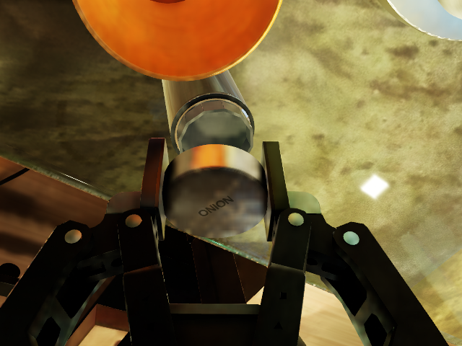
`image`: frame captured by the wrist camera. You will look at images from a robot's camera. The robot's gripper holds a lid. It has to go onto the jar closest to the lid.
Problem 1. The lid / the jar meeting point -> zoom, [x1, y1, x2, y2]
[120, 70, 300, 250]
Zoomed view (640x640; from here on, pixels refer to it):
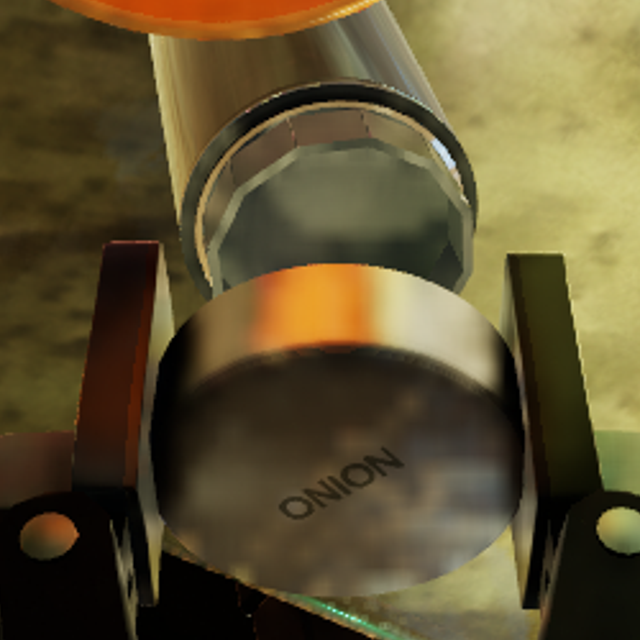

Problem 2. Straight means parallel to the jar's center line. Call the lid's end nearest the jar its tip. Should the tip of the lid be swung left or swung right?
It should be swung left.

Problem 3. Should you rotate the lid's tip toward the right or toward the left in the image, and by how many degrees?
Toward the left, 11.3°

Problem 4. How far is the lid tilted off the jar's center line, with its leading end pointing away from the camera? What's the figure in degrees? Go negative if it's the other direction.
-5.6

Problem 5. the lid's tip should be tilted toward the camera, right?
no

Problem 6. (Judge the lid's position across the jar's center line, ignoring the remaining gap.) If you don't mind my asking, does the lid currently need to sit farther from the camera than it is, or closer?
farther

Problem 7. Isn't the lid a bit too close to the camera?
Yes

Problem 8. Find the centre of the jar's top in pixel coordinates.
(343, 261)

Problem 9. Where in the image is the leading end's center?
(338, 403)

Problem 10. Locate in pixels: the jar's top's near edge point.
(309, 143)

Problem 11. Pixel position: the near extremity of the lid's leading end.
(290, 267)

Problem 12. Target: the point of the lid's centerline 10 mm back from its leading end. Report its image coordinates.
(338, 466)

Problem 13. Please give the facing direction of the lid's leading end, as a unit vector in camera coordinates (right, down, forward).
[-0.03, -0.69, 0.72]

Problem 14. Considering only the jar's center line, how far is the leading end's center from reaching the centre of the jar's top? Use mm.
32.1 mm

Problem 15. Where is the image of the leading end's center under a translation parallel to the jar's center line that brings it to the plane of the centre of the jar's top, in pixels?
(299, 264)

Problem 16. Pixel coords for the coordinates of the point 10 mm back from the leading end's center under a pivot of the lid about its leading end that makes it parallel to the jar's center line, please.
(353, 456)

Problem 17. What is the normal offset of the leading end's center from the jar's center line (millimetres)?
6.1
